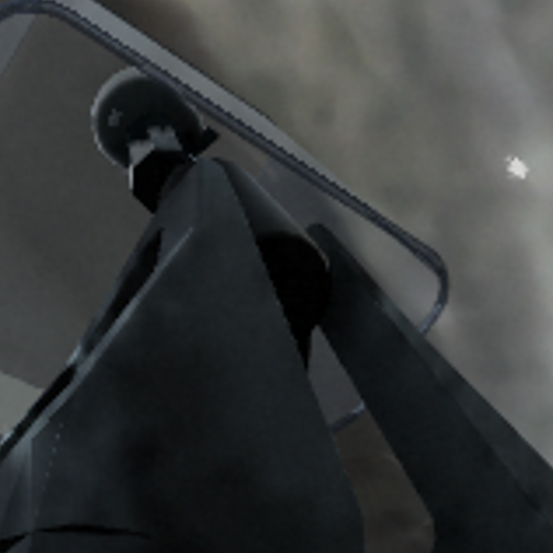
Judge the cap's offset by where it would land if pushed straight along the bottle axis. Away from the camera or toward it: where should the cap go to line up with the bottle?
Toward it
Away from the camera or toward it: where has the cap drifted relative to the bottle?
Away from it
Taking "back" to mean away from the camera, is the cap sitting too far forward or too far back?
too far back
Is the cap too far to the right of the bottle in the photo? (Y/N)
Y
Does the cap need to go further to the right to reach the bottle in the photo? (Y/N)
N
